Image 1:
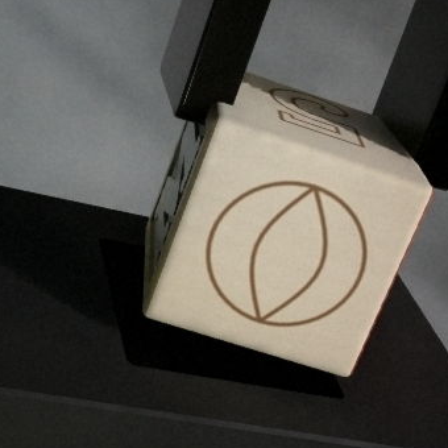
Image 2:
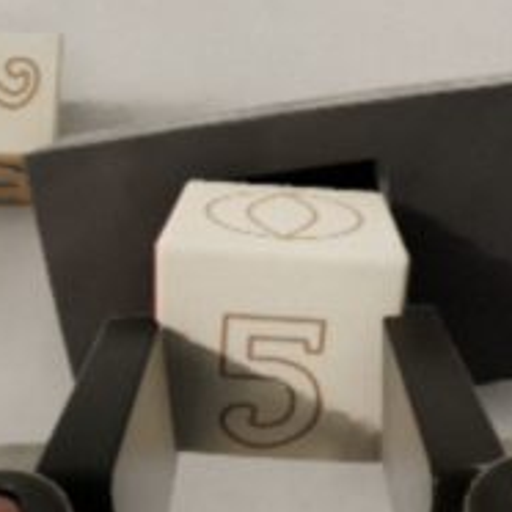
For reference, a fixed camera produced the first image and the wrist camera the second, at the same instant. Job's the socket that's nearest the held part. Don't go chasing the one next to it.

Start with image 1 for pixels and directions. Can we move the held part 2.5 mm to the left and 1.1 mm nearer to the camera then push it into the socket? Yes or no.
No. Tilt the held part's rear end 4° nearer to the camera, pivoting on its leading end. Turn it 12° anticlockwise, as seen from its rear end. Then make that move, and guide it straight in.
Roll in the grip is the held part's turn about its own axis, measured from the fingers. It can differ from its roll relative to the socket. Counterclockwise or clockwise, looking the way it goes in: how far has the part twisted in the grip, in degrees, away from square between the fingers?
clockwise, 6 degrees
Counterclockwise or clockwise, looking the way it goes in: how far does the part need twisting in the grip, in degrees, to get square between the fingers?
counterclockwise, 6 degrees
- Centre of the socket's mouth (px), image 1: [215, 314]
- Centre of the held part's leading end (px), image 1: [240, 300]
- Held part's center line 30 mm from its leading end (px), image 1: [314, 118]
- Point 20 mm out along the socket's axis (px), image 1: [263, 201]
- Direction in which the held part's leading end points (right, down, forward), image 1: [-0.34, 0.89, 0.32]
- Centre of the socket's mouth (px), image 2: [296, 267]
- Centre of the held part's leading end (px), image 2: [279, 274]
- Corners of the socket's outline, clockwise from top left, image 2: [181, 186], [384, 157], [405, 342], [214, 368]
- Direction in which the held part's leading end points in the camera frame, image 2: [0.03, -0.29, 0.96]
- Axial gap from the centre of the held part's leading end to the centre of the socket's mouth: 3.2 mm
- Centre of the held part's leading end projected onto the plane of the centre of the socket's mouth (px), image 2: [280, 269]
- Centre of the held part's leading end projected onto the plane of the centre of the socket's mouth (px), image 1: [232, 317]
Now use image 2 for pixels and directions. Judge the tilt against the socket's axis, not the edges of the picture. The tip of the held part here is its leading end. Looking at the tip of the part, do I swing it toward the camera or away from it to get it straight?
Away
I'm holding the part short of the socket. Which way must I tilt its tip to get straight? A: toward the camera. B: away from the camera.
B
